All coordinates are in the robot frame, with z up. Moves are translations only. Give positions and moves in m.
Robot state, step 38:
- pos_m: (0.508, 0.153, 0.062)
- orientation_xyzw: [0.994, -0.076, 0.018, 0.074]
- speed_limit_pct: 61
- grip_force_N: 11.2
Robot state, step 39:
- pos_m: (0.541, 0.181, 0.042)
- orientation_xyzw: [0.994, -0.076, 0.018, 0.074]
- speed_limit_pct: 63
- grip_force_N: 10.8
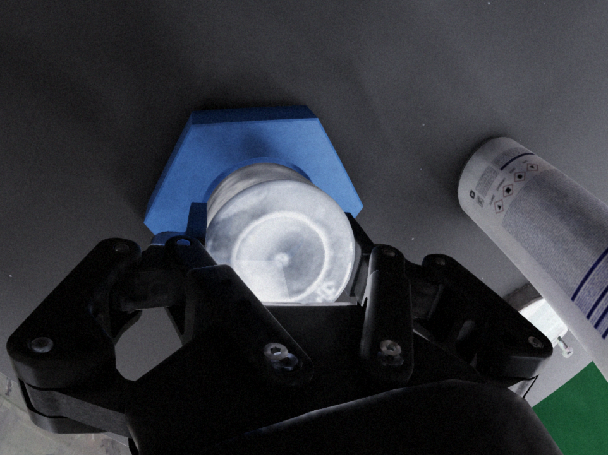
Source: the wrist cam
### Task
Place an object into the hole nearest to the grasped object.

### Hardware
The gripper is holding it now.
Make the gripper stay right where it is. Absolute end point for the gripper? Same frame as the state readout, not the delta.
(0.541, 0.181, 0.042)
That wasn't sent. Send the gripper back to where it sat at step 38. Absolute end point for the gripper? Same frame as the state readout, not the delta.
(0.508, 0.153, 0.062)
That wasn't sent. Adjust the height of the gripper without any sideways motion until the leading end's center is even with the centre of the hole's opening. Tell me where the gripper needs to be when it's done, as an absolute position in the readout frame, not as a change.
(0.541, 0.181, 0.032)
